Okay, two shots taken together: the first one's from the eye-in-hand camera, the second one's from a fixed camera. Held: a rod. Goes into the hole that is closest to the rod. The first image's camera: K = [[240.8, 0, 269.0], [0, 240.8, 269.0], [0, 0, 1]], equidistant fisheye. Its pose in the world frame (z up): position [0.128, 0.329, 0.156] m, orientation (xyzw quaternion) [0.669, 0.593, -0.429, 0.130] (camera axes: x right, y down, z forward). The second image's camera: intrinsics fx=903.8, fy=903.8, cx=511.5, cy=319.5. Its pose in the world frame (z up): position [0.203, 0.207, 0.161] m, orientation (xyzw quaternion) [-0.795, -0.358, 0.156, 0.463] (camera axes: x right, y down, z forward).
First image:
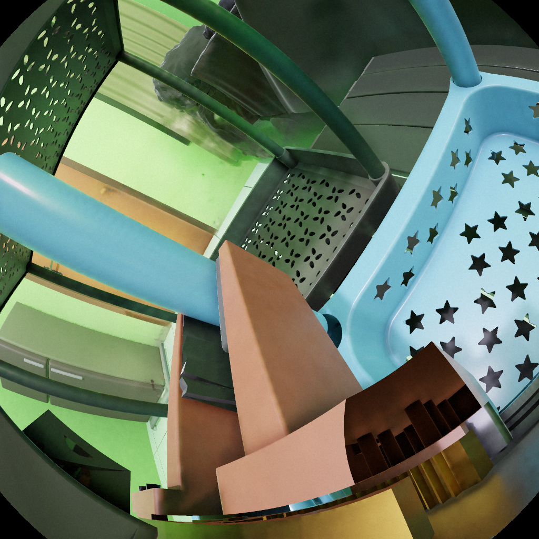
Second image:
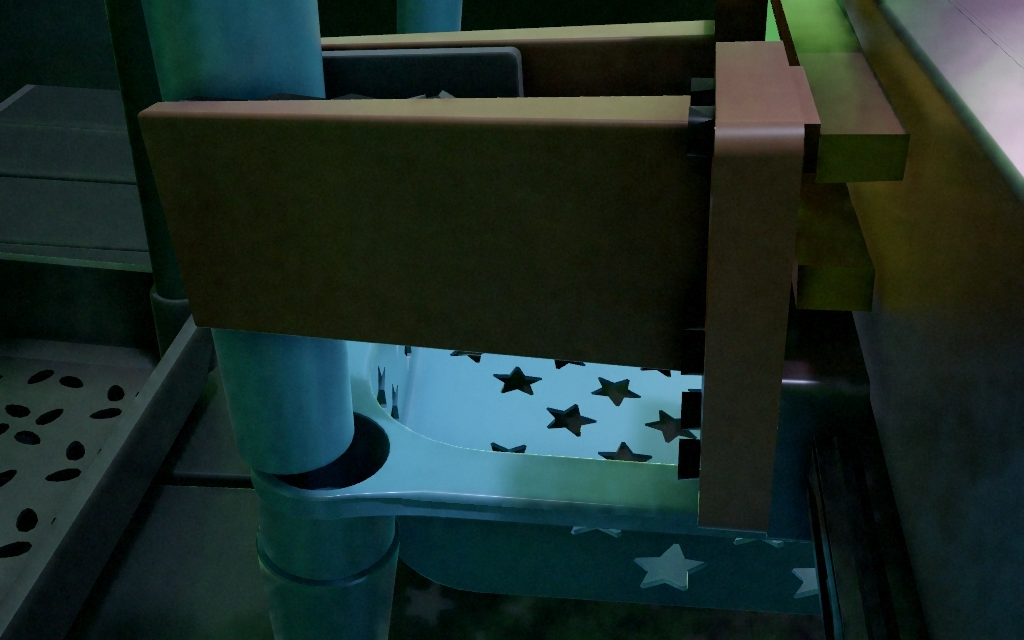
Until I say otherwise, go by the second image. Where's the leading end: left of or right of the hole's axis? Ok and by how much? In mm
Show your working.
Leading end at (297, 442), hole at (326, 446)
Gap along the axis ≈ 1.8 mm
Pushed straight in, it lands at (297, 451)
Its miss has a component of 29.3 px left
Scale that way ≈ 6.62 px/mm
Offset = 29.3 / 6.62 = 4.4 mm
Answer: Left, 4.4 mm
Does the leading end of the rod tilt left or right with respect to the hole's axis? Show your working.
Leading end at (297, 442)
50 mm back along its center line: (249, 123)
If it were straight, that would be at (280, 128)
The difference has a component of 31.0 px left
At about 8.3 px/mm, that's 31.0 / 8.3 = 3.7 mm
Its tail end leans asin(3.7 / 50) = 4° that way, so its leading end points right
Answer: Right
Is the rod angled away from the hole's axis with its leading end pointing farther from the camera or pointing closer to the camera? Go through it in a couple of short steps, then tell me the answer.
If it were straight, the rod would be seen about 51° from end-on
It's seen about 53° from end-on
Its tail end leans 53 - 51 = 2° farther from the camera, so its leading end points closer to the camera
Answer: Closer
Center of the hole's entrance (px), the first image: (322, 335)
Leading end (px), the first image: (313, 331)
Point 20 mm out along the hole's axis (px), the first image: (293, 328)
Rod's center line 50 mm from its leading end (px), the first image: (215, 294)
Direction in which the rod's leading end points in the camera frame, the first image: [0.75, 0.39, 0.54]
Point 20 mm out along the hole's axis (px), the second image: (323, 338)
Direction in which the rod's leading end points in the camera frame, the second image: [0.00, 0.87, 0.50]
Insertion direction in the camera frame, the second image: [-0.08, 0.85, 0.52]
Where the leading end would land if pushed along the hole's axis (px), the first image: (315, 332)
